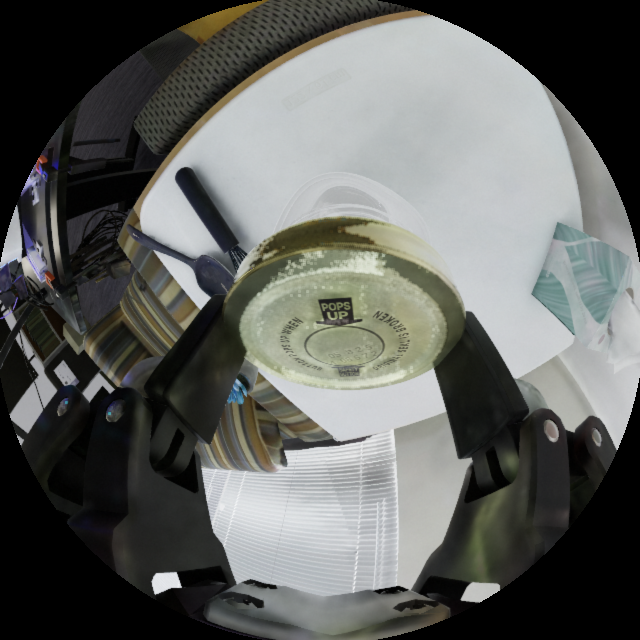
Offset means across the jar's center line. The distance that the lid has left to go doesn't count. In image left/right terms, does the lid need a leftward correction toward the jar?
No
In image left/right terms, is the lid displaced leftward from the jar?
Yes
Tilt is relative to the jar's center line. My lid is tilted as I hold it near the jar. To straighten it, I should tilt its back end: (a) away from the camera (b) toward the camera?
b
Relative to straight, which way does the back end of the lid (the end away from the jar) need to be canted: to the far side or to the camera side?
Camera side
